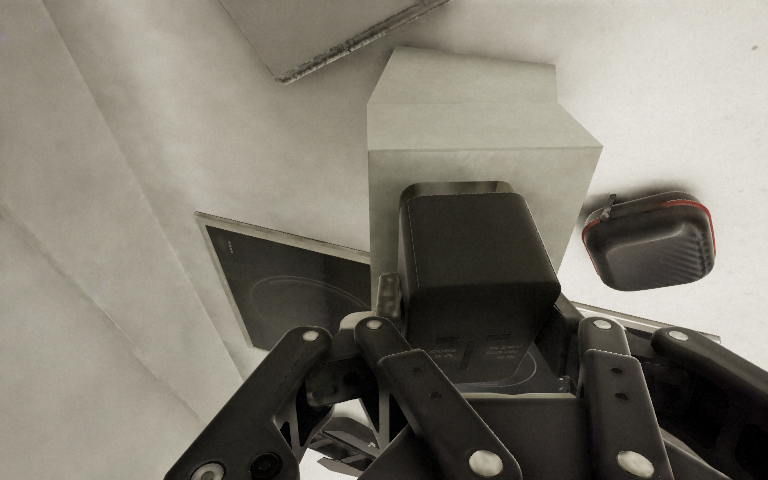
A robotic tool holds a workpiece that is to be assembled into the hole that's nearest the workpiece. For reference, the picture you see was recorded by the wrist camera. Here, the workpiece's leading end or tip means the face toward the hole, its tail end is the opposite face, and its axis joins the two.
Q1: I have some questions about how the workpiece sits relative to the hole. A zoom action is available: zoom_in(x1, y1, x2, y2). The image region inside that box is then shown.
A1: zoom_in(250, 90, 610, 450)
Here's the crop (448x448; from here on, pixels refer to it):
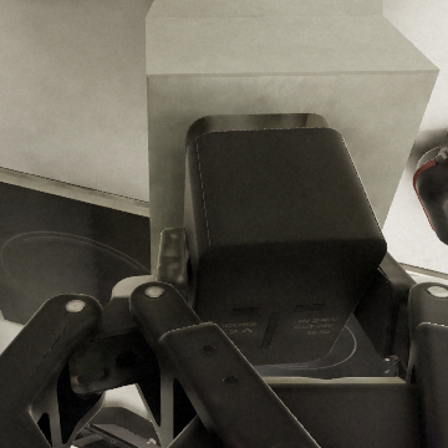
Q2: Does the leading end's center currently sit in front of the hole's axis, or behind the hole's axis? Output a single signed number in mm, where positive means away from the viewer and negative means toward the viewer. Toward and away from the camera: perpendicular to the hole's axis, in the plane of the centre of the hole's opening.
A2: -8.2
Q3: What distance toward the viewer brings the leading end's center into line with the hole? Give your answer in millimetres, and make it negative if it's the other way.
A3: -8.2
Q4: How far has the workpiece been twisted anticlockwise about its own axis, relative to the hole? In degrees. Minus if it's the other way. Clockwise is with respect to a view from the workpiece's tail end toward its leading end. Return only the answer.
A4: +0.7
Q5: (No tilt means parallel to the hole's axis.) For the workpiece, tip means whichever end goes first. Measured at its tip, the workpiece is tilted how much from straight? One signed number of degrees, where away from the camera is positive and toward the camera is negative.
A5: -10.1°
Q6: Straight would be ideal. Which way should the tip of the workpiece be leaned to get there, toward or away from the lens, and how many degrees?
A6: Away from the lens, 10.1°
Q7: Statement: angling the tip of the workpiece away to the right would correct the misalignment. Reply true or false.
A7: false
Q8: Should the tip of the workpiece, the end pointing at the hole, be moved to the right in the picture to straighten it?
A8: No
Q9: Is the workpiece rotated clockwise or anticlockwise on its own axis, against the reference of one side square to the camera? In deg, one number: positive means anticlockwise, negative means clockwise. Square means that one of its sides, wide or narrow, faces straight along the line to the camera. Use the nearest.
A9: -14.5
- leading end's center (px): x=252, y=209
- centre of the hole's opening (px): x=249, y=203
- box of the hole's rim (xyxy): [181, 112, 334, 274]
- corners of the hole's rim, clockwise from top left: x=186, y=115, x=334, y=112, x=297, y=270, x=181, y=274
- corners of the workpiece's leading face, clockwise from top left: x=186, y=130, x=349, y=124, x=299, y=265, x=181, y=270
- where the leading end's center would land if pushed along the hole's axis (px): x=246, y=186
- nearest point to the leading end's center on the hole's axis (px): x=255, y=225
